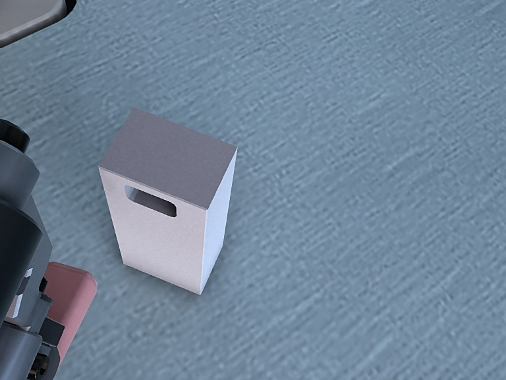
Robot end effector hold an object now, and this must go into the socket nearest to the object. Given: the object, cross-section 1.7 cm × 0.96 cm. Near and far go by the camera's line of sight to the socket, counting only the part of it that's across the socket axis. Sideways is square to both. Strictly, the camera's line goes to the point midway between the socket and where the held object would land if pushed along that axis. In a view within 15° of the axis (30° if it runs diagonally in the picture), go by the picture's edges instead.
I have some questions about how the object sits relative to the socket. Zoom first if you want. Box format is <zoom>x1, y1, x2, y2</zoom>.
<zoom>0, 110, 240, 350</zoom>
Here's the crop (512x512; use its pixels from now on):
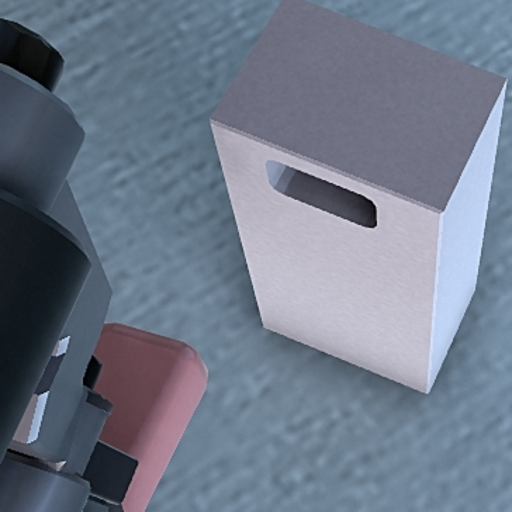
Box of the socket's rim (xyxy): [263, 156, 377, 232]

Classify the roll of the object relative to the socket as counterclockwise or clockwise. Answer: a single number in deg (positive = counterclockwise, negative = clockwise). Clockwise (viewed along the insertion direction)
9

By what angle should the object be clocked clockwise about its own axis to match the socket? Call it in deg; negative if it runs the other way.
9
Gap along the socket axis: 31.3 mm
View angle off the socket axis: 68°
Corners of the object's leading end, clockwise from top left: [101, 312], [199, 341], [215, 369], [120, 341]
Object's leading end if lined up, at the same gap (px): [226, 372]
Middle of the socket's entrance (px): [321, 194]

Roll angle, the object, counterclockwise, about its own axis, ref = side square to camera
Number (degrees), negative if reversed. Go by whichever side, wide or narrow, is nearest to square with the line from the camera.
27
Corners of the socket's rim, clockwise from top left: [263, 156], [376, 200], [377, 232], [270, 189]

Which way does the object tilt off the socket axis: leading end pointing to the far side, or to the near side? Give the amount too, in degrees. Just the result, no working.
Far side, 5°

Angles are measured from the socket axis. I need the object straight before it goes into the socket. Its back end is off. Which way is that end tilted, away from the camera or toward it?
Toward the camera.
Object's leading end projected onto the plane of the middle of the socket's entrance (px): [259, 166]
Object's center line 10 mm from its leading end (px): [125, 403]
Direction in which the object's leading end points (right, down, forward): [0.30, -0.79, 0.53]
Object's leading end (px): [158, 341]
